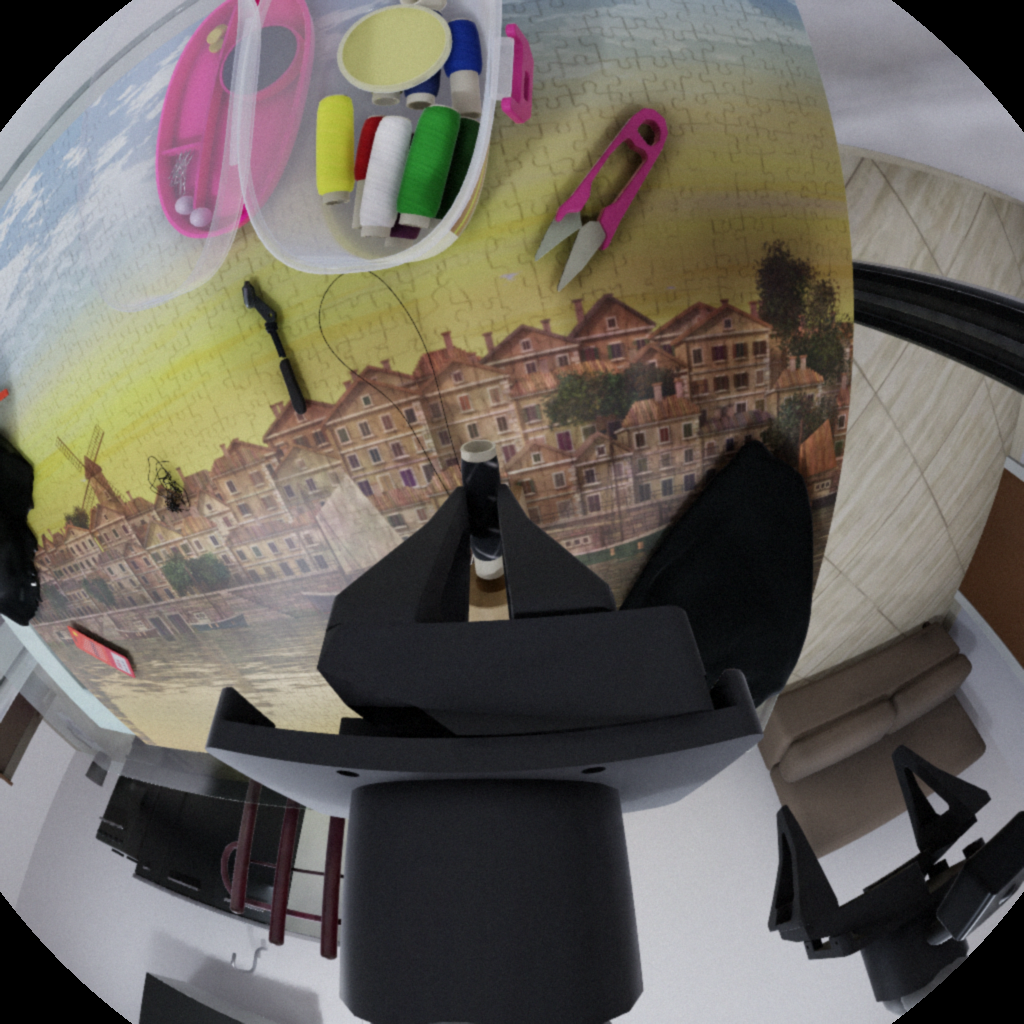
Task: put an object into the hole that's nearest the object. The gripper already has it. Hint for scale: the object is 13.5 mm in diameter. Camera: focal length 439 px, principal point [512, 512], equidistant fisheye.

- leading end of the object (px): [490, 569]
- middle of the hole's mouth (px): [494, 578]
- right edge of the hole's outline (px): [513, 572]
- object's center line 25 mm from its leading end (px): [485, 516]
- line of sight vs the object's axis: 51 degrees
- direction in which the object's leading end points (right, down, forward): [0.05, 0.85, 0.53]
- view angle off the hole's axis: 51 degrees
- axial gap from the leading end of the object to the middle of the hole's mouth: 3.4 mm
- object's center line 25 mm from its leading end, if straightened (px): [474, 517]
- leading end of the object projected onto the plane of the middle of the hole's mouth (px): [492, 576]
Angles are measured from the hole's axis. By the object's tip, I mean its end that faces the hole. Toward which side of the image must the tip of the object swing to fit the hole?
Right
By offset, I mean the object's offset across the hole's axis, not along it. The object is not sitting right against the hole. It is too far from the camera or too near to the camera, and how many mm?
Too far from the camera, by 2.0 mm.
